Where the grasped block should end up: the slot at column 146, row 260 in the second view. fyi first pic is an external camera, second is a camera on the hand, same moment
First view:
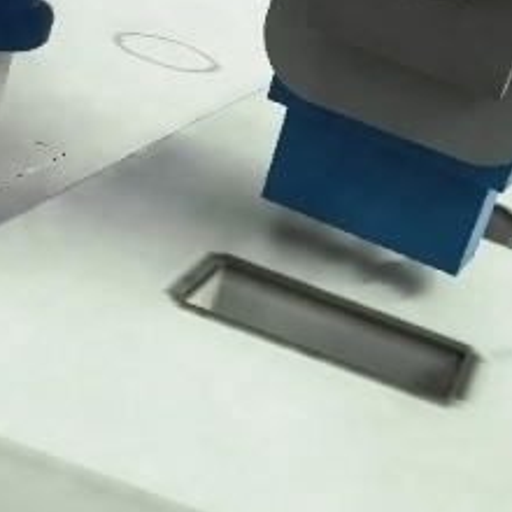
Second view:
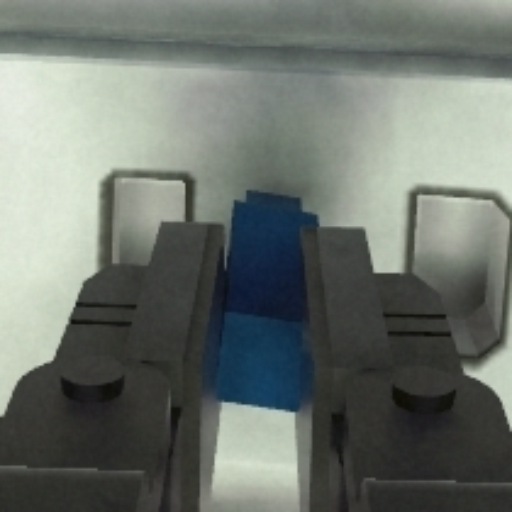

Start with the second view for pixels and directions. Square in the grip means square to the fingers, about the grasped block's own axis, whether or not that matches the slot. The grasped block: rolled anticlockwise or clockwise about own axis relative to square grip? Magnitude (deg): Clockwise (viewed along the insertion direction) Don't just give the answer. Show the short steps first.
Across its leading end, its midline runs from [237, 262] to [292, 268]
Square in the fingers, that would run from [236, 264] to [292, 266]
So it's rolled about 5° clockwise
=> Clockwise, 5°
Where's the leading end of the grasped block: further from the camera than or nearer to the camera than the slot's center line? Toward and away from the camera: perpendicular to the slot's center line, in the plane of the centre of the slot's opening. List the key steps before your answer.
The second view: leading end at [264, 265], slot at [146, 260]
The first view: leading end at [370, 227], slot at [330, 325]
Let g be the gap along the axis, d the offset away from the second view's camera, and s the offset to the right in the second view
s ≈ 13.8 mm
In the second view it looks -2.2 mm out along the axis: 0.37 g + 0.92 d - 0.1 s = -2.2
In the first view it looks 8.9 mm out along the axis: 0.9 g - 0.08 d + 0.43 s = 8.9
Solving: g = 3.1 mm, d = -2.1 mm
=> Nearer
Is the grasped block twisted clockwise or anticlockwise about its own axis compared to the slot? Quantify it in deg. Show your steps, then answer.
Across its leading end, its midline runs from [237, 262] to [292, 268]
Matched to the slot, that would run from [236, 264] to [292, 266]
So it's rolled about 4° clockwise
=> Clockwise, 4°
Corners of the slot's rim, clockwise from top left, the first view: [178, 297], [222, 258], [466, 350], [447, 398]
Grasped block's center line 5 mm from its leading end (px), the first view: [388, 175]
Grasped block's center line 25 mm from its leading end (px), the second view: [264, 358]
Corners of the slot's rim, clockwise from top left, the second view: [112, 177], [185, 180], [180, 342], [108, 339]
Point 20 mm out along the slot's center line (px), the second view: [132, 330]
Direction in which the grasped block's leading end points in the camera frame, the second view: [0.01, -0.21, 0.98]
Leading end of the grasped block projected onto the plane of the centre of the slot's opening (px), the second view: [264, 255]
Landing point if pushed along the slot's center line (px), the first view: [359, 259]
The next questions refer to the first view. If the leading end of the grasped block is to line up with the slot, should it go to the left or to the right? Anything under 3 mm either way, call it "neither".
neither
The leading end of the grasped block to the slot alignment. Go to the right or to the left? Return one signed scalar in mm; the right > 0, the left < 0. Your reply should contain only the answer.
-0.5
